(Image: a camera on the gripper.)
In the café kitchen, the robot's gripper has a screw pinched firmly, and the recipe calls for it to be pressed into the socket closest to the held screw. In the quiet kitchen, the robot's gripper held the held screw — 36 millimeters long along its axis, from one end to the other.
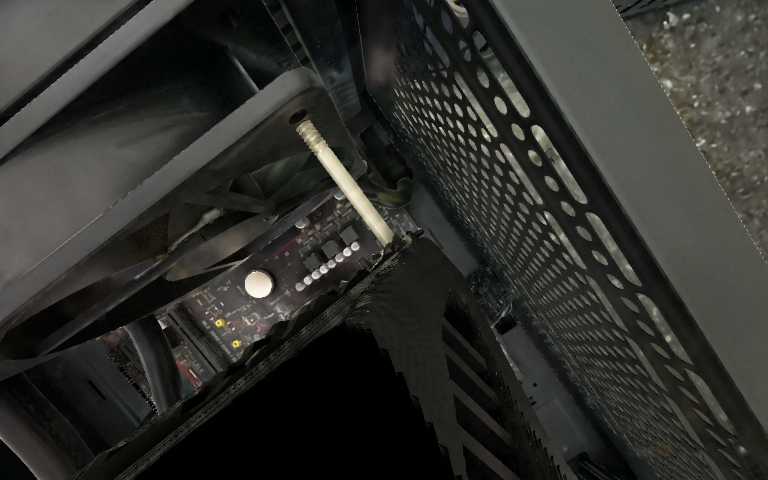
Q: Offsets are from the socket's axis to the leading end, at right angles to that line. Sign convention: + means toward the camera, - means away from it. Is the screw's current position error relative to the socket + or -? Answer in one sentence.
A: The error is -.
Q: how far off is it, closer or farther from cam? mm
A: farther, 2.9 mm
